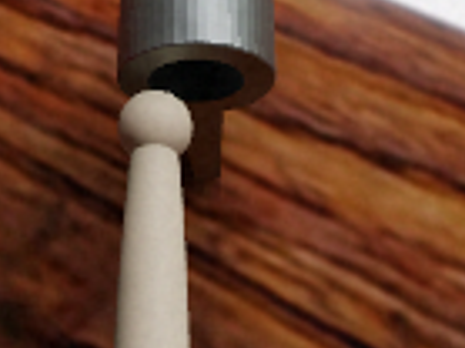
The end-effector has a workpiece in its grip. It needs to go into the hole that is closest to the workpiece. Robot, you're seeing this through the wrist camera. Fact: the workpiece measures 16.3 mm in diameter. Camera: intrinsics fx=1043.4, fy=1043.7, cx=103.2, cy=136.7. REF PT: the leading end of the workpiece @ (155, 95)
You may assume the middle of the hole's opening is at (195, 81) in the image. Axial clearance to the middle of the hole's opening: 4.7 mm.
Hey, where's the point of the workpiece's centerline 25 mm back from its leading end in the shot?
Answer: (153, 198)

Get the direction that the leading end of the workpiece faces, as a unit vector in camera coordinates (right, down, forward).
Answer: [0.04, -0.88, 0.47]

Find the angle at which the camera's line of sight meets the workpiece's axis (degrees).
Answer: 60°

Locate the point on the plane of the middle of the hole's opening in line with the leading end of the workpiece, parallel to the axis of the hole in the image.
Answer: (155, 76)

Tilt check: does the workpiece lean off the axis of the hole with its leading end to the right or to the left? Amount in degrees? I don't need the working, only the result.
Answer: 0°
